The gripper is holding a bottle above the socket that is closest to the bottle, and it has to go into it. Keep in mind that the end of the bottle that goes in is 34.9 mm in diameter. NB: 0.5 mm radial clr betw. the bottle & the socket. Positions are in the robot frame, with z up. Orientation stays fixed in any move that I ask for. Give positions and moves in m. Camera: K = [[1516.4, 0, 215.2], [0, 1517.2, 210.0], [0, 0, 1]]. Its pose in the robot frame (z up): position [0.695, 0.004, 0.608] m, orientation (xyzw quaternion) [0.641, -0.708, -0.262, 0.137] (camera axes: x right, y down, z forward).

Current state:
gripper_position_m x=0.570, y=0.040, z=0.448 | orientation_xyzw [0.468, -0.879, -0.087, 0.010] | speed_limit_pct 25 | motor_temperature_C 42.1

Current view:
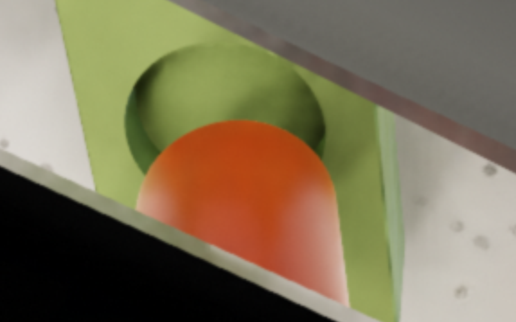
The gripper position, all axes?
x=0.570, y=0.040, z=0.448
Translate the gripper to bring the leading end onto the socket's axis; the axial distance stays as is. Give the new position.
x=0.578, y=0.043, z=0.448
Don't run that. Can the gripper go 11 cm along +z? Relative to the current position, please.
x=0.000, y=0.000, z=0.110
